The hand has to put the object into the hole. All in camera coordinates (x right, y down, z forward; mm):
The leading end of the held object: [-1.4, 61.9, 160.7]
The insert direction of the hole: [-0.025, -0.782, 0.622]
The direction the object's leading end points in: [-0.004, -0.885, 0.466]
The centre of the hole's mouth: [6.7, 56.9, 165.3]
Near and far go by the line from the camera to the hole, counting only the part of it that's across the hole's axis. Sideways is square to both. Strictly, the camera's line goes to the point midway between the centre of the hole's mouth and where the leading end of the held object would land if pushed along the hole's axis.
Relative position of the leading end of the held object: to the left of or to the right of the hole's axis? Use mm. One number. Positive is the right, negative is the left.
-8.2
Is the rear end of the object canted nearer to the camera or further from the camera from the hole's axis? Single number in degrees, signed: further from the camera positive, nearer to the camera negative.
11
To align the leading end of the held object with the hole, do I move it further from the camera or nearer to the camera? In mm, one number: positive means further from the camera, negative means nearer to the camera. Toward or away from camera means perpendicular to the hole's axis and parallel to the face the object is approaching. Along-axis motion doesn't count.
0.7
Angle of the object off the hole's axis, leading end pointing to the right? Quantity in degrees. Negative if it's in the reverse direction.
1
